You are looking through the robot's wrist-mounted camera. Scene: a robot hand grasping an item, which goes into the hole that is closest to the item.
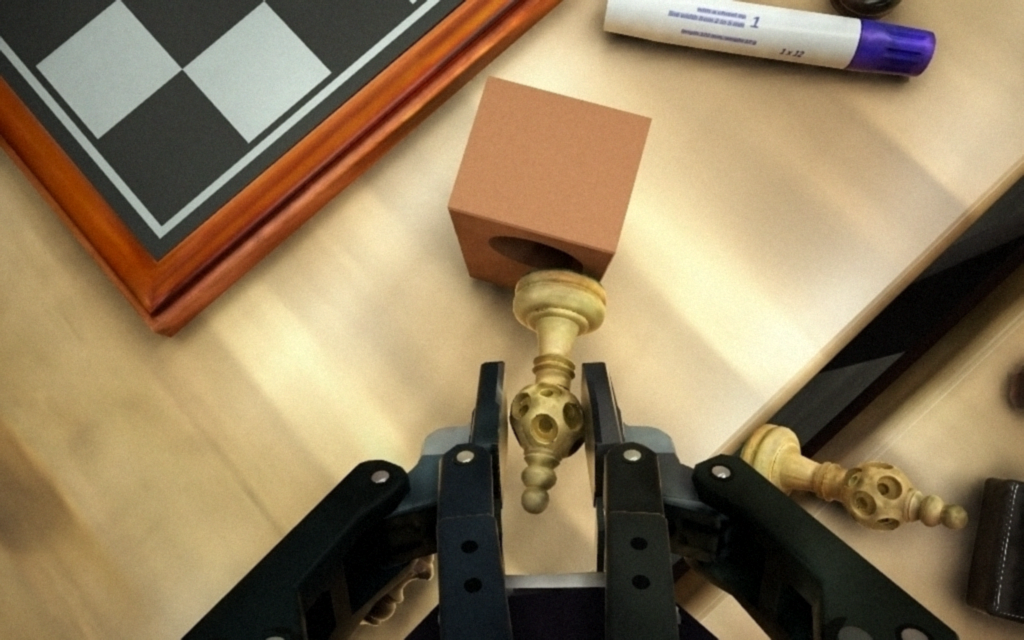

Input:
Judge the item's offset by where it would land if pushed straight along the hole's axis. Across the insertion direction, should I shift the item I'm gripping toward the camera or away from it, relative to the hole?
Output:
I should shift it toward the camera.

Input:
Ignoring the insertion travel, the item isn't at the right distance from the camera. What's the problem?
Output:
It's too far from the camera.

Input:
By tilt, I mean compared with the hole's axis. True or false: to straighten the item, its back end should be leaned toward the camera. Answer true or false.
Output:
false

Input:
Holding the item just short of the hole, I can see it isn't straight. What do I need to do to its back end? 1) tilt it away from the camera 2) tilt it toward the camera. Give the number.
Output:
1

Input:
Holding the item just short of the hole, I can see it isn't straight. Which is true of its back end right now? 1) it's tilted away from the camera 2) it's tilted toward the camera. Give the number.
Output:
2

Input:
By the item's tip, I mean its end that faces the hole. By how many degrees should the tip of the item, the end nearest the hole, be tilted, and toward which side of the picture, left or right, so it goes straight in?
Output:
8° to the right

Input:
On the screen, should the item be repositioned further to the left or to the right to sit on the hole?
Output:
It should be repositioned further to the left.

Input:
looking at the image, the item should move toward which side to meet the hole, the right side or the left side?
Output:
the left side

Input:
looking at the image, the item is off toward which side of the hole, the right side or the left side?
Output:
the right side
